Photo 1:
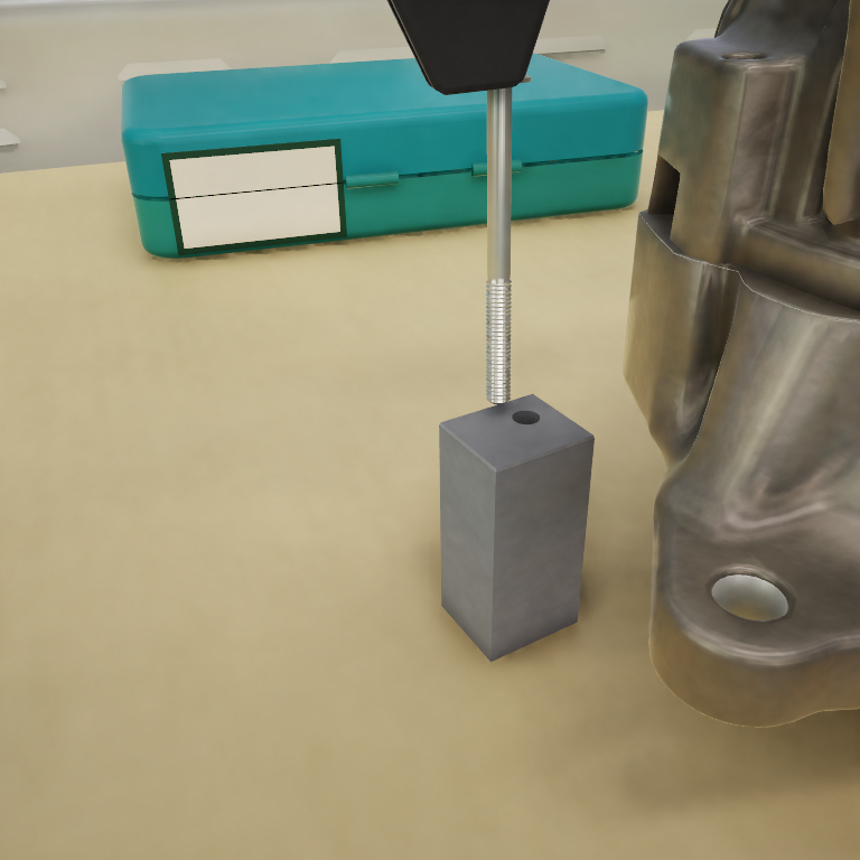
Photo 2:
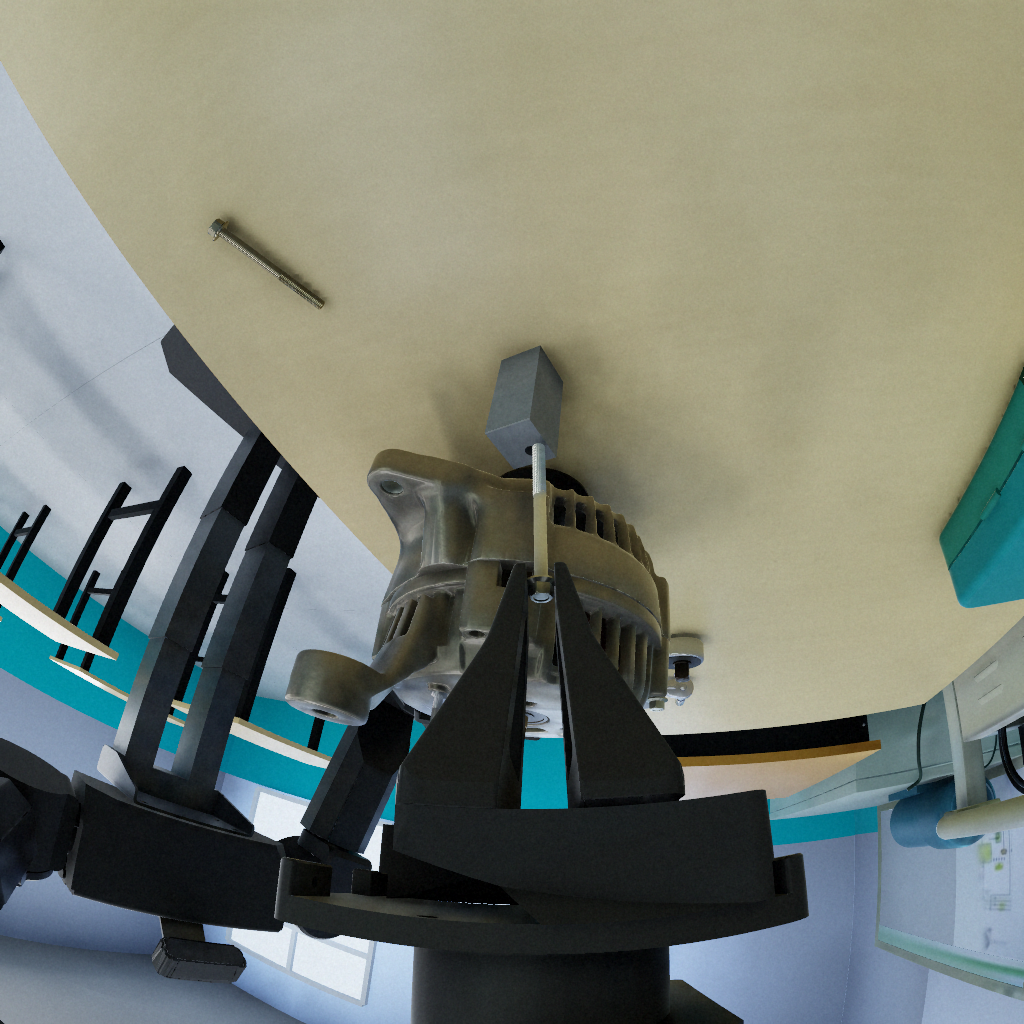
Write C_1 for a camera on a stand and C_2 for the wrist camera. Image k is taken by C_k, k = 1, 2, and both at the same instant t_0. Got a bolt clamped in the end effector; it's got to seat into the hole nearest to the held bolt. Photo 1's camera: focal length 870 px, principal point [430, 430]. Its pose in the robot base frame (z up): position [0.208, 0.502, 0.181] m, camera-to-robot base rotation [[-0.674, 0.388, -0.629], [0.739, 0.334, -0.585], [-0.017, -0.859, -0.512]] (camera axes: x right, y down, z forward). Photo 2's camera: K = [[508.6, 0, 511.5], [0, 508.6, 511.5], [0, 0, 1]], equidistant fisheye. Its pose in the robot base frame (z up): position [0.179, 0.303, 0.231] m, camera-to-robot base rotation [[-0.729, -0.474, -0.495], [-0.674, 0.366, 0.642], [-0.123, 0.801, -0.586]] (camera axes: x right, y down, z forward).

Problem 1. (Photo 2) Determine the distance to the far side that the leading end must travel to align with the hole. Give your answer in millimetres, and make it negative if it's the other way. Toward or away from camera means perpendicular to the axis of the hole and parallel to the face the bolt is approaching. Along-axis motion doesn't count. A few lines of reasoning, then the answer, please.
Photo 2: leading end at [538, 446], hole at [531, 450]
Photo 1: leading end at [498, 401], hole at [526, 417]
Let g be the gap along the axis, d the offset away from photo 2's camera, and s the offset to the right in photo 2
s ≈ 2.3 mm
In photo 2 it looks -2.1 mm out along the axis: 0.73 g + 0.68 d - 0.01 s = -2.1
In photo 1 it looks -5.6 mm across the axis (right is positive): 1.0 d - 0.07 s = -5.6
Solving: g = 2.2 mm, d = -5.4 mm
Answer: 5.4
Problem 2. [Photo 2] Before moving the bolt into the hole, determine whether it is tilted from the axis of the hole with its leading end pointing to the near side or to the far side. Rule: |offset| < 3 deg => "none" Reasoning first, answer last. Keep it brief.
Leading end at [538, 446]
50 mm back along its center line: [540, 559]
If it were straight, that would be at [524, 559]
The difference has a component of 1.4 px to the near side
At about 1.61 px/mm, that's 1.4 / 1.61 = 0.9 mm
Its tail end leans asin(0.9 / 50) = 1° that way, so its leading end points to the far side
Answer: none
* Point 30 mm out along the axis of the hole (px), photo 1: [532, 271]
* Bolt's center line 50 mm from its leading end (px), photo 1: [499, 135]
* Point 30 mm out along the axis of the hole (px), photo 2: [523, 512]
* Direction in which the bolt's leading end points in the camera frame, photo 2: [0.02, -0.80, 0.60]
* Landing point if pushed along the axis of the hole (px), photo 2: [539, 442]
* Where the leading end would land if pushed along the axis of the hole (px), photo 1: [498, 411]
